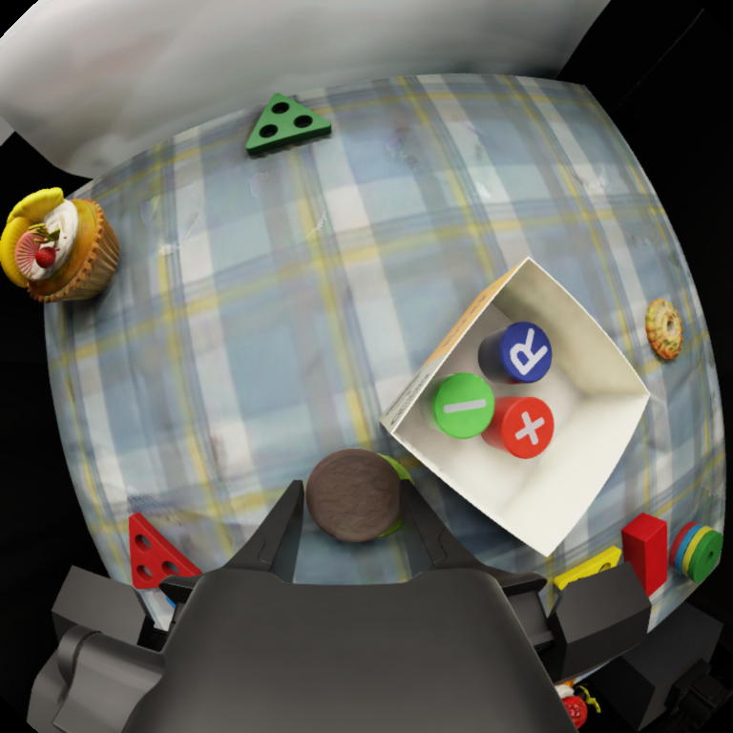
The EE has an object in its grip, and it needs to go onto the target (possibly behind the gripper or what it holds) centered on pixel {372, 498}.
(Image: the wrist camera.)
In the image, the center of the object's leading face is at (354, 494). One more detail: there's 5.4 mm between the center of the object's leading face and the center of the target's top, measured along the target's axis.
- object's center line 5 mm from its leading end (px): (354, 496)
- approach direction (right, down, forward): [-0.04, 0.07, 1.00]
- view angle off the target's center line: 19°
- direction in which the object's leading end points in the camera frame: [-0.04, 0.20, 0.98]
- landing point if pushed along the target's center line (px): (354, 490)
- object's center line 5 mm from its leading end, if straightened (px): (354, 497)

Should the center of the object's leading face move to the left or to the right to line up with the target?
right

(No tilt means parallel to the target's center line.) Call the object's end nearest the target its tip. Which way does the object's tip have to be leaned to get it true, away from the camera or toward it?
Toward

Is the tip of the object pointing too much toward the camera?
No

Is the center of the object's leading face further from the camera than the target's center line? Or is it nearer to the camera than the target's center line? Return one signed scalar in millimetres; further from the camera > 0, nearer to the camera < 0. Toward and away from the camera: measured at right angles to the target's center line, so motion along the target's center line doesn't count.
-4.8

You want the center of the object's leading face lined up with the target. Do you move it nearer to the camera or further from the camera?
further
